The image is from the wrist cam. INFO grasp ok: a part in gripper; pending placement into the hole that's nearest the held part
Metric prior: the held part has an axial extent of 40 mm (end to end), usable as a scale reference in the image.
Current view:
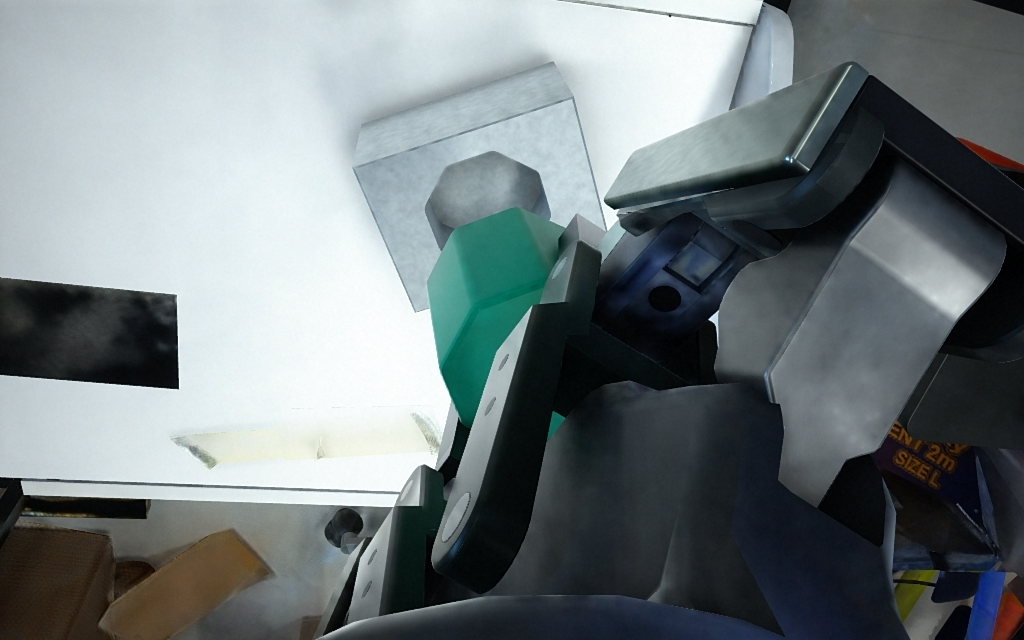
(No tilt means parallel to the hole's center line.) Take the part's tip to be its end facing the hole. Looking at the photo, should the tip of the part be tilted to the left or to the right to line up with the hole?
To the right.

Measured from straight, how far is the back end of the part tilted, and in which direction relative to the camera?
2°, toward the camera

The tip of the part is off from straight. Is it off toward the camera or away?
away

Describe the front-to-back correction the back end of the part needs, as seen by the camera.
Leaning away from the camera

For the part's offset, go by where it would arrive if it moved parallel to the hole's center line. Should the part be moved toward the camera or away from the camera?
away from the camera
